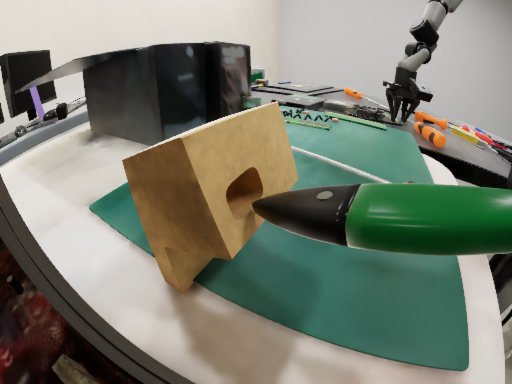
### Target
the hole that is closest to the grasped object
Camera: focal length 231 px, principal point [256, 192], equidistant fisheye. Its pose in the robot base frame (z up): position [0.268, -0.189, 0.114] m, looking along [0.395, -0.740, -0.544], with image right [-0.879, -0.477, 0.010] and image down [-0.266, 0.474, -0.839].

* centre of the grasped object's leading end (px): [252, 206]
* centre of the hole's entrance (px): [246, 192]
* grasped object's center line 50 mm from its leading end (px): [399, 215]
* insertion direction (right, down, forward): [-0.82, 0.05, 0.56]
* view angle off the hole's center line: 53°
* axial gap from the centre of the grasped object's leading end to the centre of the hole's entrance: 1.1 mm
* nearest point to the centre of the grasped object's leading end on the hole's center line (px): [249, 192]
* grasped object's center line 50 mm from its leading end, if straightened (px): [400, 201]
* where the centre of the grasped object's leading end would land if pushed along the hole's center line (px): [250, 206]
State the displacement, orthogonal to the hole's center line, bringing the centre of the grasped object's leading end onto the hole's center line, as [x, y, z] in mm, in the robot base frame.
[2.0, -0.7, 5.2]
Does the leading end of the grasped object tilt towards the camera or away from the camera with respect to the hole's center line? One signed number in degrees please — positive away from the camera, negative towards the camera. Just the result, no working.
6
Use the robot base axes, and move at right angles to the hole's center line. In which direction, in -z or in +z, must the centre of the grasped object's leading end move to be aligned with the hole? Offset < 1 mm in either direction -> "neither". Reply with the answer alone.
+z
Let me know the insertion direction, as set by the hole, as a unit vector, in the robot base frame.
[0.93, 0.00, -0.36]
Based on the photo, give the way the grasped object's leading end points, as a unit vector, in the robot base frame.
[0.93, -0.13, -0.35]
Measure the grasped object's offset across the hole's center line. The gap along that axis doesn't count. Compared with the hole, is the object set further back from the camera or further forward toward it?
Further back
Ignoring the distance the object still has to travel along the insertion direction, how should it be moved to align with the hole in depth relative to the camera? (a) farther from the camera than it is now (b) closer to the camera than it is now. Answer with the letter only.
b
